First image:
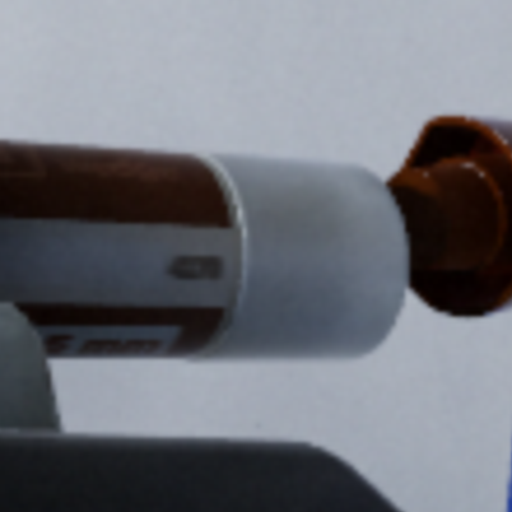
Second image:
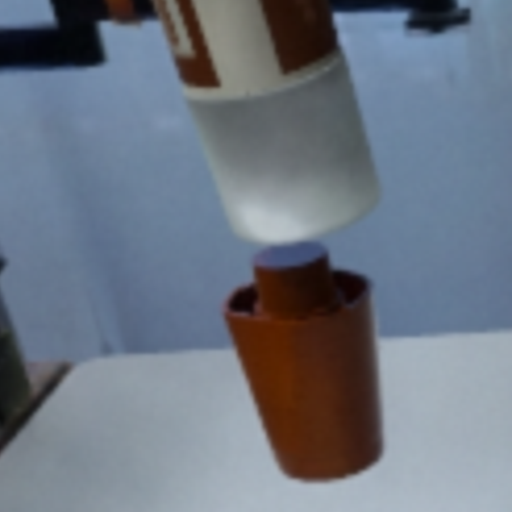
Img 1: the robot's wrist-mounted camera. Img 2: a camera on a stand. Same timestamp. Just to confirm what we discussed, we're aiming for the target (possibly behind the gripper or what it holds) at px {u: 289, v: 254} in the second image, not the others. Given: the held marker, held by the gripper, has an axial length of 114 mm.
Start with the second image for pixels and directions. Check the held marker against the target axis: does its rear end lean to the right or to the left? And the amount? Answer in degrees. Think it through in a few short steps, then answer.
Leading end at [307, 211]
10 mm back along its center line: [281, 126]
If it were straight, that would be at [290, 123]
The difference has a component of 9.4 px to the left
At about 9.07 px/mm, that's 9.4 / 9.07 = 1.0 mm
Its rear end leans asin(1.0 / 10) = 6° that way, so its leading end points to the right
Answer: left, 6 degrees
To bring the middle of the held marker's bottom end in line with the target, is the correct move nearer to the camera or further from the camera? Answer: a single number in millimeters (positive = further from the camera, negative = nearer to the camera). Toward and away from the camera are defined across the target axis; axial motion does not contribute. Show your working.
The second image: leading end at [307, 211], target at [289, 254]
The first image: leading end at [344, 260], target at [411, 219]
Let g be the gap along the axis, d the offset away from the second image's camera, and s the offset to the right in the second image
s ≈ 3.1 mm
In the second image it looks 4.5 mm out along the axis: 0.95 g + 0.31 d = 4.5
In the first image it looks 6.2 mm out along the axis: 0.71 g - 0.7 d - 0.01 s = 6.2
Solving: g = 5.7 mm, d = -3.1 mm
Answer: 3.1
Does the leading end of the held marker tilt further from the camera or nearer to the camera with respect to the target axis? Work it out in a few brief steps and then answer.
Leading end at [307, 211]
10 mm back along its center line: [281, 126]
If it were straight, that would be at [290, 123]
The difference has a component of 1.5 px nearer to the camera
At about 2.1 px/mm, that's 1.5 / 2.1 = 0.7 mm
Its rear end leans asin(0.7 / 10) = 4° that way, so its leading end points further from the camera
Answer: further
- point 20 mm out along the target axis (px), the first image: [234, 233]
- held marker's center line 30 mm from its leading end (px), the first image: [43, 249]
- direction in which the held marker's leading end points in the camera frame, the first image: [0.92, 0.08, 0.39]
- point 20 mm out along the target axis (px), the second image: [252, 81]
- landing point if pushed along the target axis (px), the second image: [317, 258]
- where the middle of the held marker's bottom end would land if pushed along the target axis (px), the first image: [391, 256]
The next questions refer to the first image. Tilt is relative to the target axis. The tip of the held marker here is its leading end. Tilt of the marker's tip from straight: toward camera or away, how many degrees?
Toward, 4°
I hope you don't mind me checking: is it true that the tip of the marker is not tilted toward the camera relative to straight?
No
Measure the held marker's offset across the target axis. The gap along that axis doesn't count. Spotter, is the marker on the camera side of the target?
No
